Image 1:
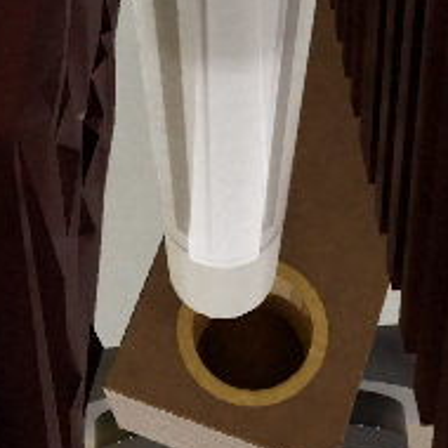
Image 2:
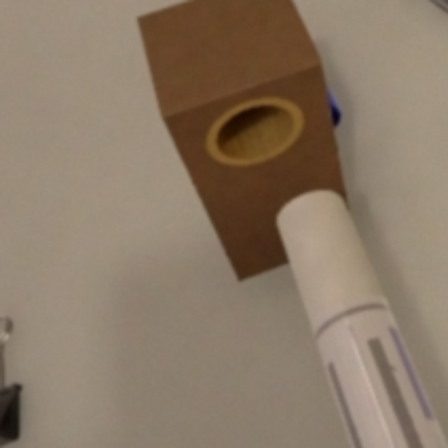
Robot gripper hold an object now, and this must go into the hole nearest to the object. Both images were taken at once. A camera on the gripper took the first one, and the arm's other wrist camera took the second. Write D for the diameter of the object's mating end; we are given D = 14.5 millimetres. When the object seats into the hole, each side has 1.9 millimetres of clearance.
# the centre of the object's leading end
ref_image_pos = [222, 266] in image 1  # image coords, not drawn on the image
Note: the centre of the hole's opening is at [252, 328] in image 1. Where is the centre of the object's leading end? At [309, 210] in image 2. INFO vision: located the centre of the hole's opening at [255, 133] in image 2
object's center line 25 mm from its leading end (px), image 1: [222, 203]
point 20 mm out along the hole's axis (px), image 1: [255, 291]
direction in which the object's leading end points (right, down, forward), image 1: [0.02, 0.47, 0.88]
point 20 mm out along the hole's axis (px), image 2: [281, 205]
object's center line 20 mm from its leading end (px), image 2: [342, 297]
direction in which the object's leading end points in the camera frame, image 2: [-0.30, -0.67, 0.68]
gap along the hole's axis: 23 mm
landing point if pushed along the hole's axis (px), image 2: [277, 127]
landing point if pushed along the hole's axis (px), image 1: [222, 312]
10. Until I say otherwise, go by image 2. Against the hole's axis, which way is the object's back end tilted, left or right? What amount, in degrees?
0 degrees
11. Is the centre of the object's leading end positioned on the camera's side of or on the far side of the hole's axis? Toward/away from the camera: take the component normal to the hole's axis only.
far side
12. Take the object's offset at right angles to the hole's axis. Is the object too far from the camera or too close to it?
Too far from the camera, by 1 mm.
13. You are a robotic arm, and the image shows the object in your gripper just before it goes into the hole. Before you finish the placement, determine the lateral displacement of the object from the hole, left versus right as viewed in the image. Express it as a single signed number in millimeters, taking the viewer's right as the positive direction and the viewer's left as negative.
+5 mm
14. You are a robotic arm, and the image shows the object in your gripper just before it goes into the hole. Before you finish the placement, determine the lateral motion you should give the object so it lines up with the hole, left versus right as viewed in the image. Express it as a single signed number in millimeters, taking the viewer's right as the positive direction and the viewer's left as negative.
-5 mm
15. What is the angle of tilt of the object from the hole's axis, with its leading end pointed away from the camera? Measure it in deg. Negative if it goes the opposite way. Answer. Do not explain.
1
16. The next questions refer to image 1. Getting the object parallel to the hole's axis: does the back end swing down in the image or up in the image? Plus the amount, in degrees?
1 degree up
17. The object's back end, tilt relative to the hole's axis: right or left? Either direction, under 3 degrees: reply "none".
none
